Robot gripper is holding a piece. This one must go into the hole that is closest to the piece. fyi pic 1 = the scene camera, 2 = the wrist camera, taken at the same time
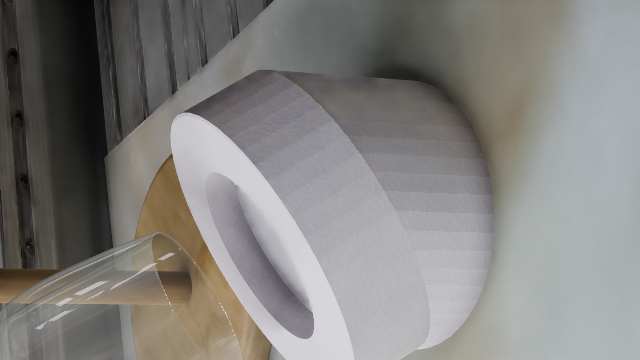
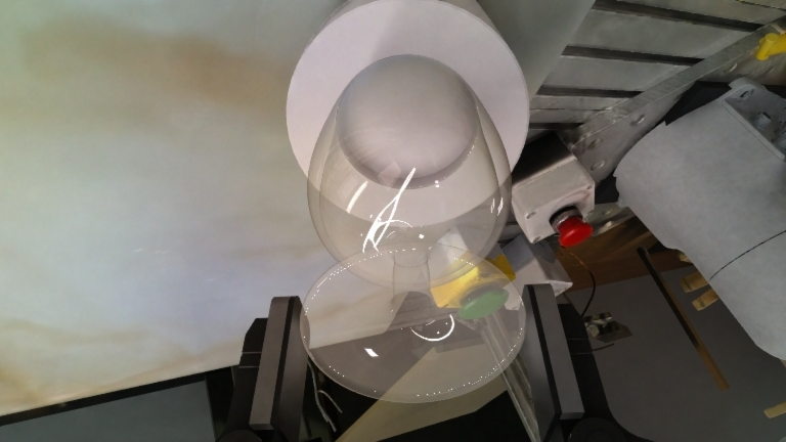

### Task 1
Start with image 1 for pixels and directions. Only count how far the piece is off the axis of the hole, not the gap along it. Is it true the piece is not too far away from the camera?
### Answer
No

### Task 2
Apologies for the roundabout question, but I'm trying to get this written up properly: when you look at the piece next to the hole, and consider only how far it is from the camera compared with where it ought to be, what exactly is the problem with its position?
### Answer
It's too far from the camera

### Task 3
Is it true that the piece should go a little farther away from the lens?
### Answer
No

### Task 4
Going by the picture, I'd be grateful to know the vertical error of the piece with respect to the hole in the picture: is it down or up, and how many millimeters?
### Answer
Down, 5 mm

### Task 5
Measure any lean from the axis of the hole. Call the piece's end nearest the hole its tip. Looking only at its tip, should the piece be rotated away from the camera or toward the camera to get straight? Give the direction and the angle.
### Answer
Toward the camera, 2°
